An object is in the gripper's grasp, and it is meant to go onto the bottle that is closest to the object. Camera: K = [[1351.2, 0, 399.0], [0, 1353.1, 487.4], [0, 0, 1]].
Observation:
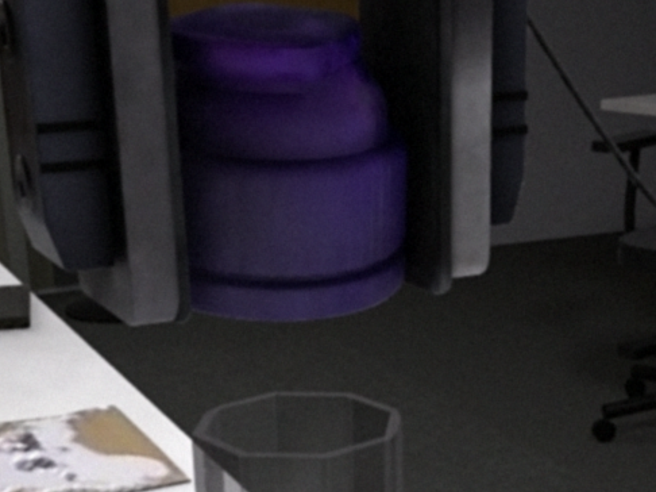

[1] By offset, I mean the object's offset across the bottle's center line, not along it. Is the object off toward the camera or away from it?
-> toward

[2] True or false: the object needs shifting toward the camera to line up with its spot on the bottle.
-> False

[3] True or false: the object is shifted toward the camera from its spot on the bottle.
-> True

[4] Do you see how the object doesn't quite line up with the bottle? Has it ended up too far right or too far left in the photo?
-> It's ended up too far left.

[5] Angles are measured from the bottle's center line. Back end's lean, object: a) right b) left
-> a

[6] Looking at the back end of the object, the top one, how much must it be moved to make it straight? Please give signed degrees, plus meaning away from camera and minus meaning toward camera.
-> +7.7°

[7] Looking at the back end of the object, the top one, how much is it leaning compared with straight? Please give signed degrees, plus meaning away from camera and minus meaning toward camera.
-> -7.7°
